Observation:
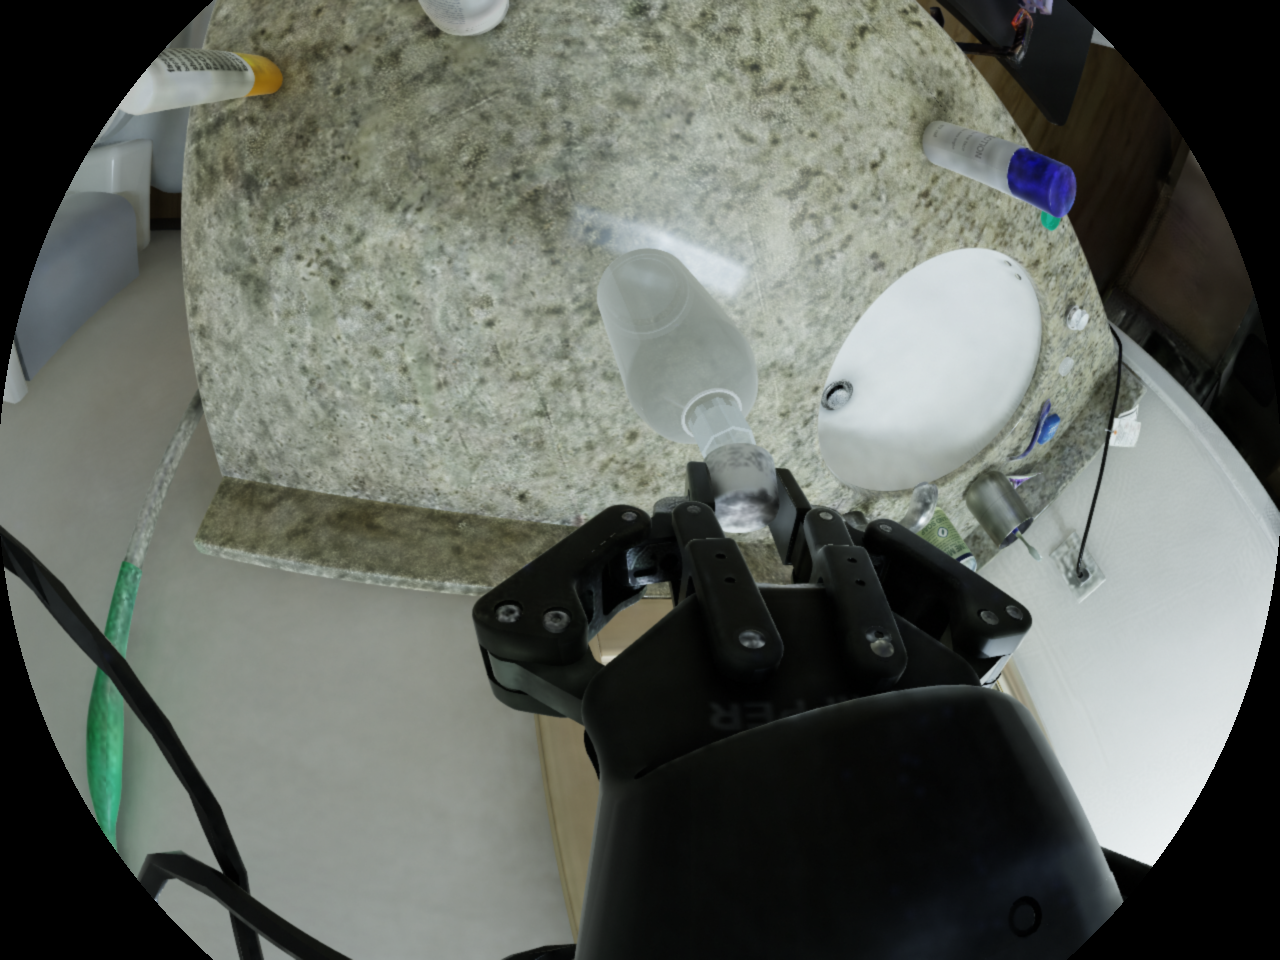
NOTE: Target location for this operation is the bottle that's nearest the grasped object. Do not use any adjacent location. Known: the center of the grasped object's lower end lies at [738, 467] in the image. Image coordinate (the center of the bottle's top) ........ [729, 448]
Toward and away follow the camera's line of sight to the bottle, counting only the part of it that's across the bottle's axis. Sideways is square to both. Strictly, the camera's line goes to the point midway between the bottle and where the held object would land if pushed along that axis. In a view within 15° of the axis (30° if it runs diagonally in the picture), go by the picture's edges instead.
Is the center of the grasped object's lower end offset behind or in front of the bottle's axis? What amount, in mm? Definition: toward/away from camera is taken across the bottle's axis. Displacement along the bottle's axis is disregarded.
Behind, 2.8 mm
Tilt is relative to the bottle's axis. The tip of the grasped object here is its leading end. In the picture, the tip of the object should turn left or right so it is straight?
left
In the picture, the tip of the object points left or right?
right
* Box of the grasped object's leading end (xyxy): [701, 443, 774, 488]
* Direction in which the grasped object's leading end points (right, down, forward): [0.07, -0.80, 0.60]
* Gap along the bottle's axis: 8.1 mm
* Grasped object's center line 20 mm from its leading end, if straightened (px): [756, 505]
